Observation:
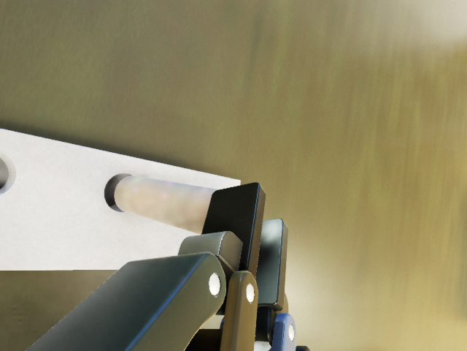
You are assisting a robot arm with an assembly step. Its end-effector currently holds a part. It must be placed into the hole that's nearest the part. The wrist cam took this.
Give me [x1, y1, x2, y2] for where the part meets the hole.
[60, 120, 220, 280]
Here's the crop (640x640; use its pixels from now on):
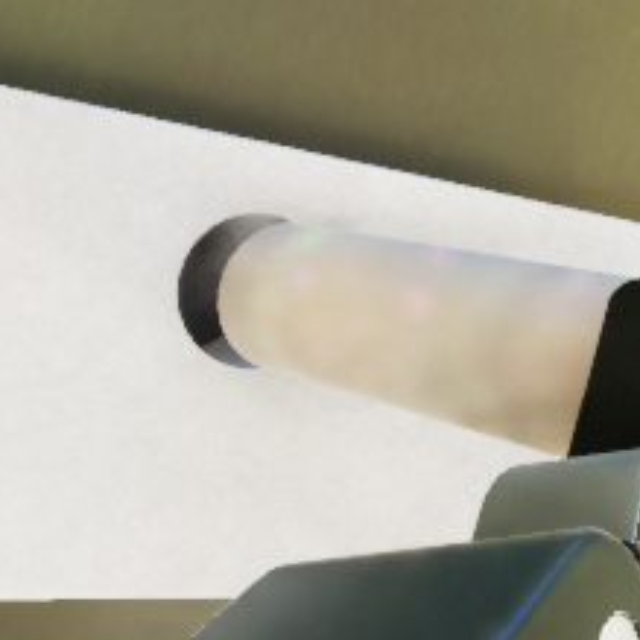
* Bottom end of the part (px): x=285, y=295
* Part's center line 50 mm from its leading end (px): x=507, y=346
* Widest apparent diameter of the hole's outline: 158 px
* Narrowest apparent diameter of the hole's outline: 151 px
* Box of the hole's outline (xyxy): [177, 212, 330, 369]
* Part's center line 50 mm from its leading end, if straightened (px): x=453, y=313
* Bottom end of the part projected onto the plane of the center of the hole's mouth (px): x=277, y=295
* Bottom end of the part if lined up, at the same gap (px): x=264, y=291
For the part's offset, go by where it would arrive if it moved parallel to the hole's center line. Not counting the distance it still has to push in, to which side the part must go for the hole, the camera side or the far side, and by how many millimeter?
To the camera side, 3.3 mm.
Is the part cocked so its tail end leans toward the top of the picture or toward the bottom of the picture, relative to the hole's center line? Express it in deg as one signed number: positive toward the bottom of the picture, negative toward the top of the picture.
+4
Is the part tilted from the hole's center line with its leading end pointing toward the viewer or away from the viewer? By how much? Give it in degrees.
Toward, 10°
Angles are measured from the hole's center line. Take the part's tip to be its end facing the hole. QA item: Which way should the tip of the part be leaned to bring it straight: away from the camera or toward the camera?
The tip should be leaned 10° away from the camera.
